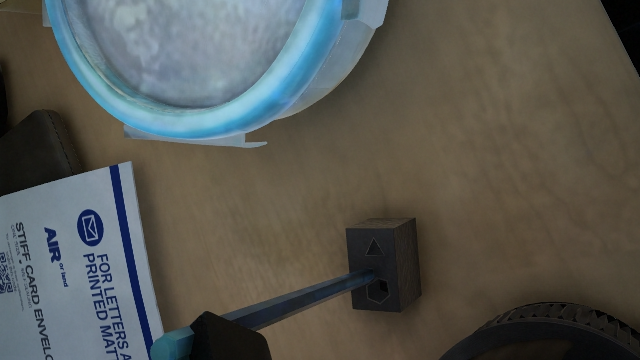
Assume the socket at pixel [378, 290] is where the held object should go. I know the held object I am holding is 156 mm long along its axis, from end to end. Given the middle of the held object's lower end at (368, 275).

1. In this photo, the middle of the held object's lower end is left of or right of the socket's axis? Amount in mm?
5 mm left

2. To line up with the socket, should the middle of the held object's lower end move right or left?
right

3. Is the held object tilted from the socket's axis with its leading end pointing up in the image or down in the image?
down

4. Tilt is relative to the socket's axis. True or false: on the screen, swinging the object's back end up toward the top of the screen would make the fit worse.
True

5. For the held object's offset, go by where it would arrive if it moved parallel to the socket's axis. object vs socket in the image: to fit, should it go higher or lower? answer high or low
low

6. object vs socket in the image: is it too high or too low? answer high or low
high

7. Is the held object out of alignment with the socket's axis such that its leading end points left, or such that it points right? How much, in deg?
7° left

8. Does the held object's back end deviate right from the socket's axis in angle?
yes
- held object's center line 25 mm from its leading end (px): (350, 281)
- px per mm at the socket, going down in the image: 2.1
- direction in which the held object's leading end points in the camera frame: [0.37, 0.04, 0.93]
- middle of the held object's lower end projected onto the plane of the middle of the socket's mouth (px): (369, 274)
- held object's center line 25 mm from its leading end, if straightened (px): (343, 290)
